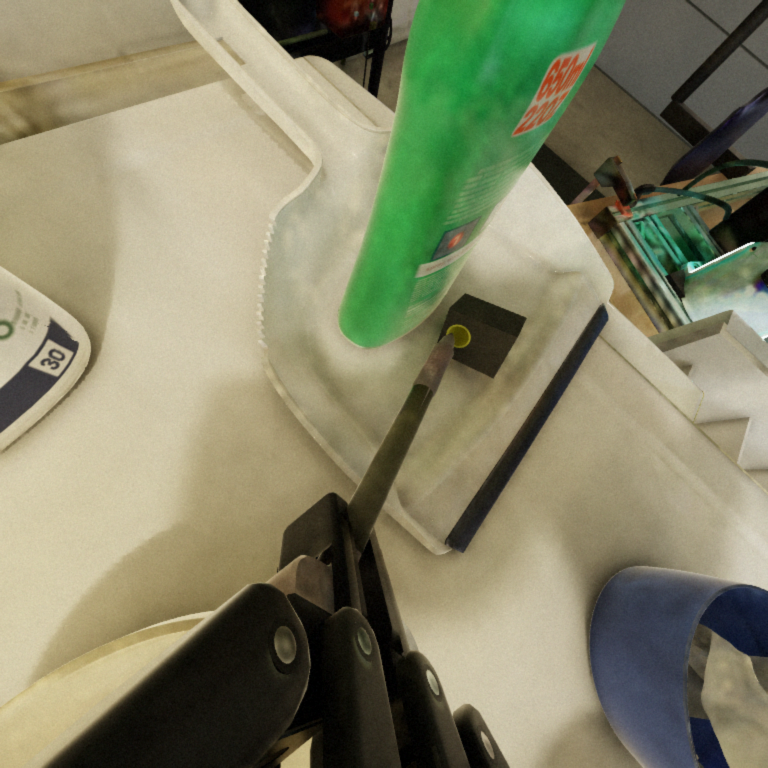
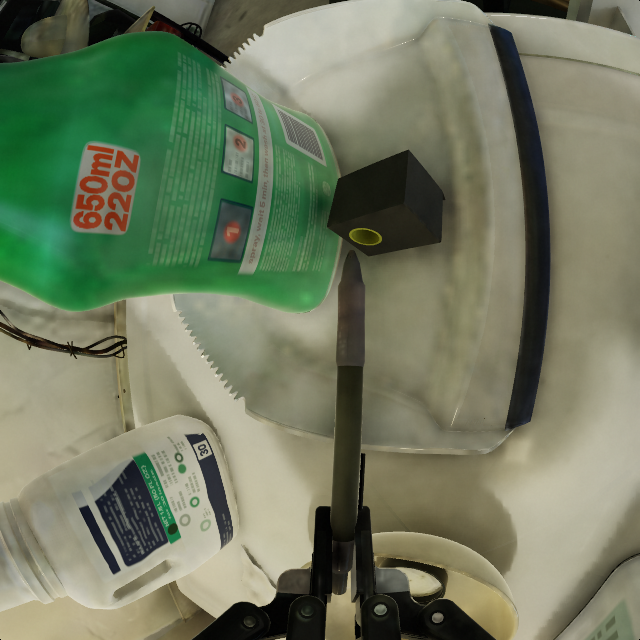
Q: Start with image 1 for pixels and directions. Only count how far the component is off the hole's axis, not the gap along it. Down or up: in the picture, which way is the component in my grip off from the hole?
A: up

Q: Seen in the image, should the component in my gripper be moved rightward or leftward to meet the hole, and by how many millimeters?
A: Rightward, 2 mm

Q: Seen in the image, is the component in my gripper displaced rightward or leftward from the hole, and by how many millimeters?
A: Leftward, 2 mm

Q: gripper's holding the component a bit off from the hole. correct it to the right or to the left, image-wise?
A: to the right

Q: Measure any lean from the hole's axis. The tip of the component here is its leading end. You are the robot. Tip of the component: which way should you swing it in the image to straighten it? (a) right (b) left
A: a

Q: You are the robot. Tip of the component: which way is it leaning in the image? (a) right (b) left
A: b

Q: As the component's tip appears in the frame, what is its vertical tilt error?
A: Tip tilted up

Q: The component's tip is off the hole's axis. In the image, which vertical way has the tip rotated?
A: Up
